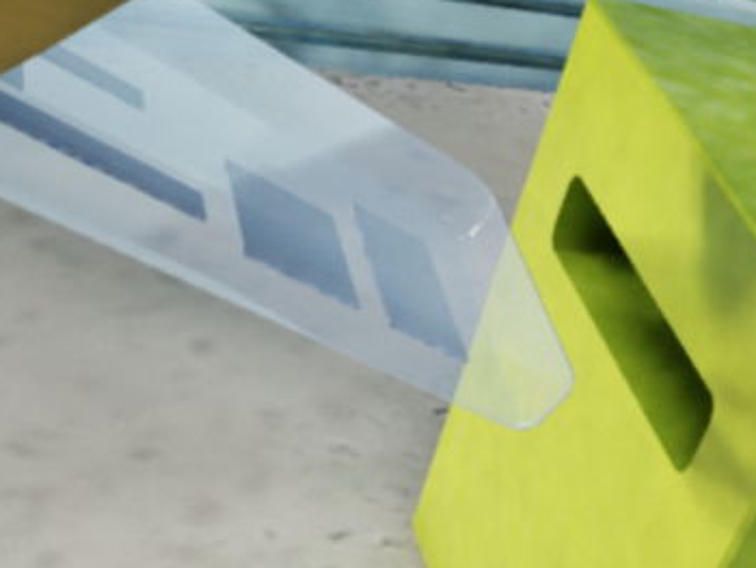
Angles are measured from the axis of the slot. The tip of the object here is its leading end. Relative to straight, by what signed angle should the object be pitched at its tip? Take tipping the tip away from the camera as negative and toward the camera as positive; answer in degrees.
+13°
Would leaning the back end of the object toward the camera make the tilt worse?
Yes
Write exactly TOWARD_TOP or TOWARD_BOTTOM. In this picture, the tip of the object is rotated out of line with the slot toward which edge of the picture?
TOWARD_BOTTOM
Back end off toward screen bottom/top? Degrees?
Toward screen top, 22°
